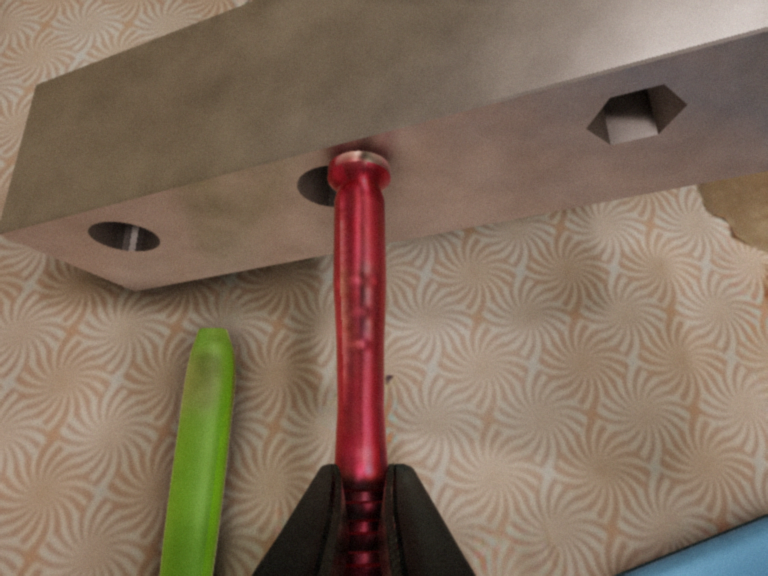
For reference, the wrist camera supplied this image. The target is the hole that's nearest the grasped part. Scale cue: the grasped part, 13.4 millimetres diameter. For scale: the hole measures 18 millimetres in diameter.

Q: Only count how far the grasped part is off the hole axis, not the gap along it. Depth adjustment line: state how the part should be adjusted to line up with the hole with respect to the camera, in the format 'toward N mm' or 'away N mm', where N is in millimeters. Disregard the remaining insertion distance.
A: away 10.2 mm
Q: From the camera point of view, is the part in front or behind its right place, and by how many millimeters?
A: In front, 10.2 mm
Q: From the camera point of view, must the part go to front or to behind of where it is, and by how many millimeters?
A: To behind, 10.2 mm
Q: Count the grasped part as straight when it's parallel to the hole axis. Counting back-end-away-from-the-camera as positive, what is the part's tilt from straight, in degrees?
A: -2 degrees
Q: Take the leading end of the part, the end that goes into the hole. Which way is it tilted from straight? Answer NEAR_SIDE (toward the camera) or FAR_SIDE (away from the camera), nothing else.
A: FAR_SIDE
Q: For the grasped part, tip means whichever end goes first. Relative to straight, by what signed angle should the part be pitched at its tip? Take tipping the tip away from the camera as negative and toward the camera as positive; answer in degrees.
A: +2°
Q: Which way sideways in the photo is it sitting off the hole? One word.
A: right
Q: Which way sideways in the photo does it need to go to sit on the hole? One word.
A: left
